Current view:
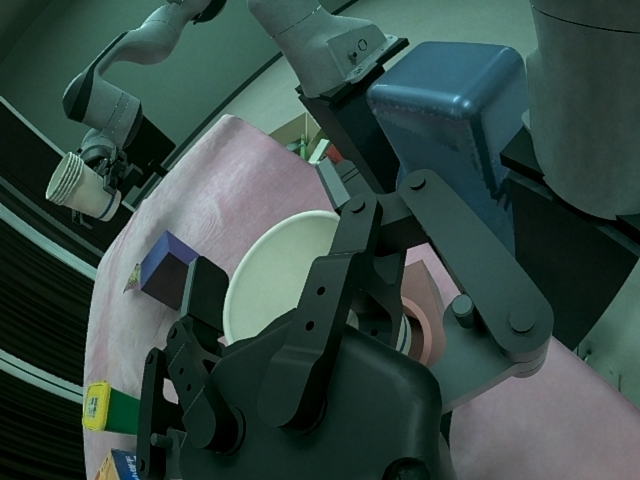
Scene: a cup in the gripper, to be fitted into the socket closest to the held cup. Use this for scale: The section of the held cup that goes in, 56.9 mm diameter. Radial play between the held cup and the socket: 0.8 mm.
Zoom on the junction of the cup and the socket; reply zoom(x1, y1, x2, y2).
zoom(280, 230, 490, 440)
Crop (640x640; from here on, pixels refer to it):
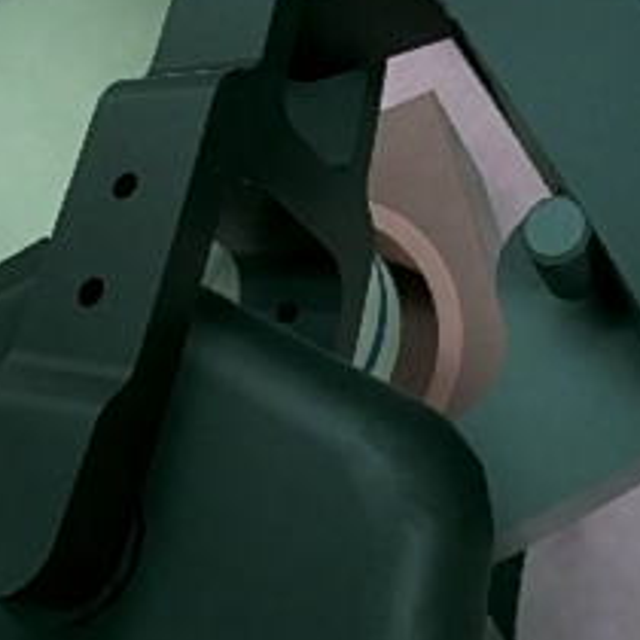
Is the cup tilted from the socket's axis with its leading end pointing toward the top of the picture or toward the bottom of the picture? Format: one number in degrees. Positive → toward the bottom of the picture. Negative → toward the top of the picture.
1
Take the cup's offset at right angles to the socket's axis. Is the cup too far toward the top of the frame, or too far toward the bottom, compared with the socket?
Too far toward the top
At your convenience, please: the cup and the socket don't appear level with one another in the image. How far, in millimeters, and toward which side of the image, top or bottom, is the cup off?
Toward the top, 1.0 mm
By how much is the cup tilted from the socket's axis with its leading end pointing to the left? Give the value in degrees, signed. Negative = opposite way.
-1
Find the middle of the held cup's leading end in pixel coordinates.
x=278, y=339
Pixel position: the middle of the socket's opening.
x=298, y=348
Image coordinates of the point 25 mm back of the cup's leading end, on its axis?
x=218, y=302
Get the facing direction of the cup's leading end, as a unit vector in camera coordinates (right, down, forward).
[0.55, 0.52, 0.65]
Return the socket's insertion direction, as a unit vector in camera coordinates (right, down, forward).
[0.53, 0.52, 0.67]
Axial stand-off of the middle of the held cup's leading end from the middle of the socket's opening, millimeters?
5.2 mm
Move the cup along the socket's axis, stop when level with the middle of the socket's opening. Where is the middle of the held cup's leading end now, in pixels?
x=288, y=345
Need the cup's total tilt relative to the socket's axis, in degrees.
2
